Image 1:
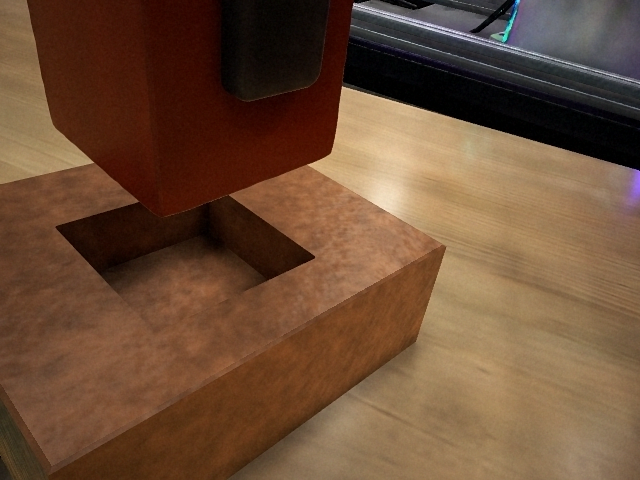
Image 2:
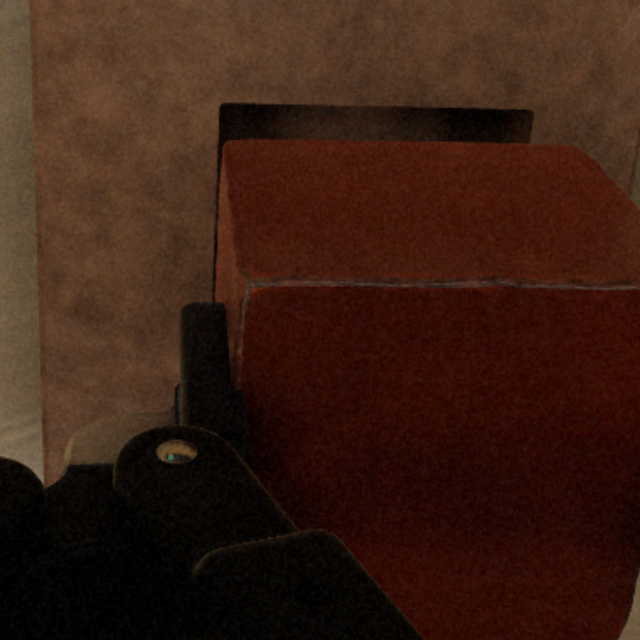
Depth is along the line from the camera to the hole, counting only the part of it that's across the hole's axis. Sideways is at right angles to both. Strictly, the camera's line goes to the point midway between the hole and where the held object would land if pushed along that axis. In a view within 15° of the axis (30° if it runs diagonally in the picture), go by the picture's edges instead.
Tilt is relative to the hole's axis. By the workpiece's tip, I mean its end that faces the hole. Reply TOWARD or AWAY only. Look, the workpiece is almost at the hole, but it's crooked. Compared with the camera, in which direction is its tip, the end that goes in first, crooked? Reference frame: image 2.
TOWARD

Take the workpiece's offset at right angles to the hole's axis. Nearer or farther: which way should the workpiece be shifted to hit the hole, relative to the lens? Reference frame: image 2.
Farther

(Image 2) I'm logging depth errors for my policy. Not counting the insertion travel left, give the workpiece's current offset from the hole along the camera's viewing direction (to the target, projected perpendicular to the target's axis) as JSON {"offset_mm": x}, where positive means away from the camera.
{"offset_mm": -2.7}

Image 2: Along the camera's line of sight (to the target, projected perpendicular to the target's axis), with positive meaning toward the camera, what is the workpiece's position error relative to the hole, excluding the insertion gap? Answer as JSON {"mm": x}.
{"mm": 2.7}
